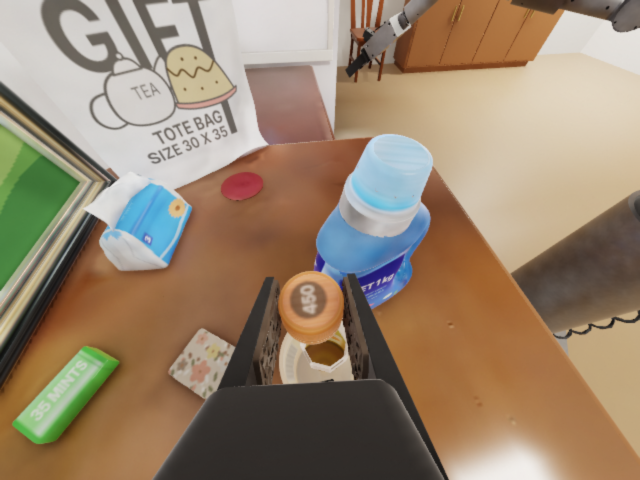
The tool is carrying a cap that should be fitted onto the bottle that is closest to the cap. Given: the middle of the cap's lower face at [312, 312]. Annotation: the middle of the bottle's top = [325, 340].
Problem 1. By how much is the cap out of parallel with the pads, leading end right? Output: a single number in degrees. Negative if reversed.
1
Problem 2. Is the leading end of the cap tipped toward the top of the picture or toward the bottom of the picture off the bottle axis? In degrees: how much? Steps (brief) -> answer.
Leading end at [312, 312]
10 mm back along its center line: [311, 305]
If it were straight, that would be at [311, 305]
The difference has a component of 0.3 px toward the top of the picture
At about 2.0 px/mm, that's 0.3 / 2.0 = 0.2 mm
Its upper end leans asin(0.2 / 10) = 1° that way, so its leading end points toward the bottom of the picture
Final answer: 1° down
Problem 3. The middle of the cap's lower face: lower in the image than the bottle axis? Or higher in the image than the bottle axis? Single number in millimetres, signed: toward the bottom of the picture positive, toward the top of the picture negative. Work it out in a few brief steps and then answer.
Leading end at [312, 312], bottle at [325, 340]
Gap along the axis ≈ 4.3 mm
Pushed straight on, it lands at [312, 314]
Its miss has a component of 25.6 px toward the top of the picture
Scale that way ≈ 1.97 px/mm
Offset = 25.6 / 1.97 = 13.0 mm
Final answer: -13.0
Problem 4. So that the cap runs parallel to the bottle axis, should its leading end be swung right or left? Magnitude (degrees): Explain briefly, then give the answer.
Leading end at [312, 312]
10 mm back along its center line: [311, 305]
If it were straight, that would be at [311, 305]
The difference has a component of 0.0 px left
At about 2.02 px/mm, that's 0.0 / 2.02 = 0.0 mm
Its upper end leans asin(0.0 / 10) = 0° that way
Final answer: 0°
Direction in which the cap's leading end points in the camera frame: [0.01, 0.59, 0.80]
